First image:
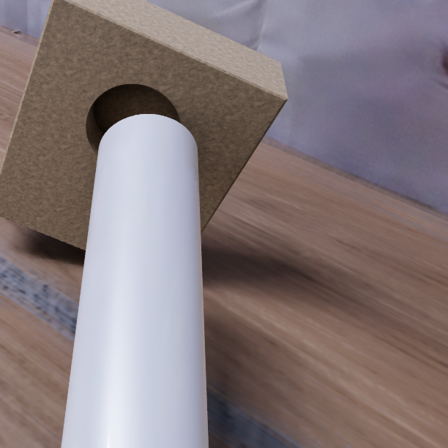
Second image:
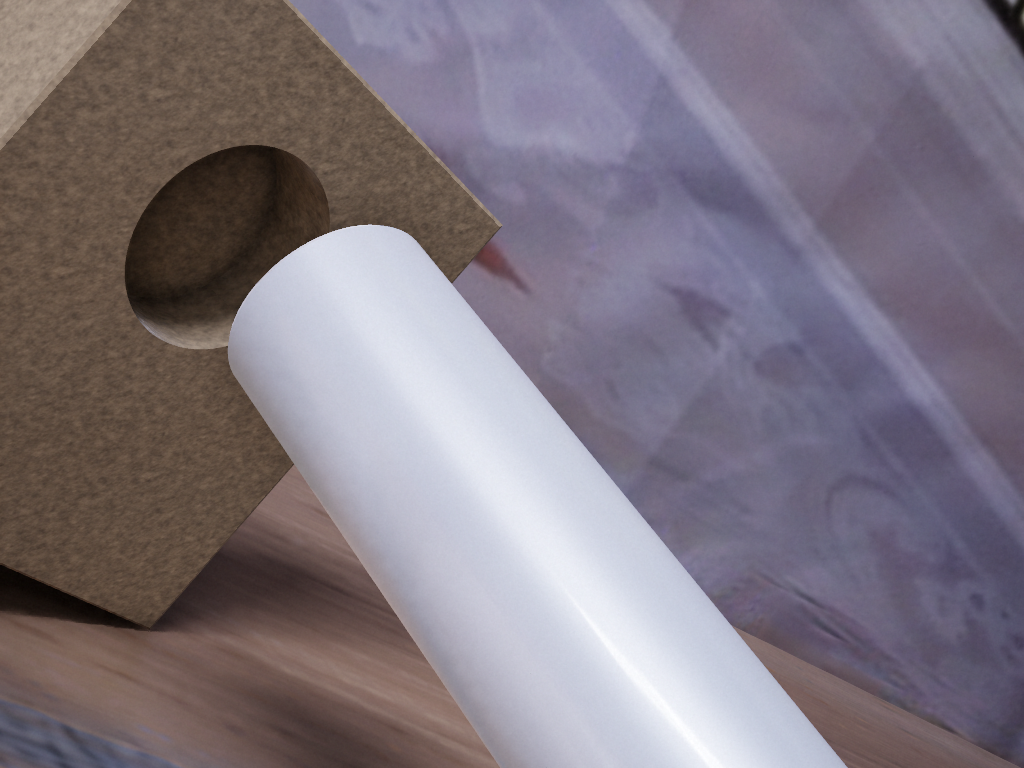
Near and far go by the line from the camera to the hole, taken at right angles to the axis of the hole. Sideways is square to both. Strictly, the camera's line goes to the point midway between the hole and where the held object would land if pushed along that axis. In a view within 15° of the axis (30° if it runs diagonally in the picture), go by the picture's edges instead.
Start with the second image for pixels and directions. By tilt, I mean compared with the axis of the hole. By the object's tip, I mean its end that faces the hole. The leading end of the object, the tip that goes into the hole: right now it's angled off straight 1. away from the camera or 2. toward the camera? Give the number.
2
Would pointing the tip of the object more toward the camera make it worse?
Yes
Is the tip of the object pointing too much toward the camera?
Yes
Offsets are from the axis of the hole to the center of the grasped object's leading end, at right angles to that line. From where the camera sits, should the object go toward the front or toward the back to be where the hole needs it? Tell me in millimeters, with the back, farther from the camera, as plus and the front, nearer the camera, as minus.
-7.5 mm
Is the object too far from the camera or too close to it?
Too far from the camera, by 7.5 mm.
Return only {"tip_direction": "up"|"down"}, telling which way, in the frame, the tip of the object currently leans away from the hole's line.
{"tip_direction": "up"}
